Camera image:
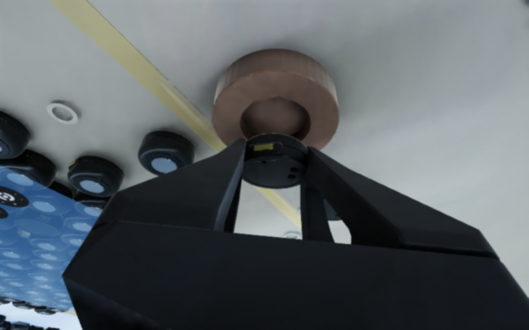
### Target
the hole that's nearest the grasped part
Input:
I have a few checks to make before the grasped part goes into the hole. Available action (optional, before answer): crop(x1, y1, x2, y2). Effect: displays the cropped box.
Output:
crop(190, 50, 330, 190)
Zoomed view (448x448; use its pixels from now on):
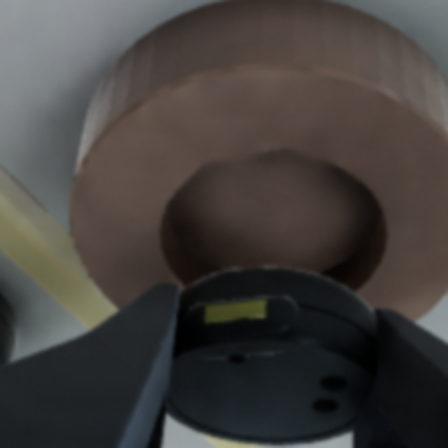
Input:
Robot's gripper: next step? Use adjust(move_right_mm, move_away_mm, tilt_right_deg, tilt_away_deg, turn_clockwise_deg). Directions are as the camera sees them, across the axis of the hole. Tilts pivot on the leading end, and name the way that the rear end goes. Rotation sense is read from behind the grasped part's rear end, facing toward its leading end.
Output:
adjust(0.1, -2.3, 2, -9, 0)
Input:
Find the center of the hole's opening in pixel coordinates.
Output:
[272, 240]
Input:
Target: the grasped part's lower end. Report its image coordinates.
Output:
[270, 313]
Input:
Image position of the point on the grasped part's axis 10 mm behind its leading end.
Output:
[267, 379]
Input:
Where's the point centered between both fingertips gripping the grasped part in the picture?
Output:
[269, 338]
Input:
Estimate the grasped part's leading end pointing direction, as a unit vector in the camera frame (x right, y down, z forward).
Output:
[0.06, -0.87, 0.48]
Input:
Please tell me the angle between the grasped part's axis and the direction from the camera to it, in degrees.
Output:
58
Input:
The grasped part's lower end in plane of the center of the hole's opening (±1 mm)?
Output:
No
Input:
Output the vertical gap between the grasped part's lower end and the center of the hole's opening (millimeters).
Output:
11
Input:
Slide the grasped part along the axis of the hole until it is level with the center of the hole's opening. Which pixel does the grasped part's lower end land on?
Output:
[271, 251]
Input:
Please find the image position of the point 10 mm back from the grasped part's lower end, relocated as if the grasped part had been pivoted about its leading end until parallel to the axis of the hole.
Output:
[269, 372]
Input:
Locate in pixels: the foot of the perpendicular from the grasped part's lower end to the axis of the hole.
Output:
[271, 301]
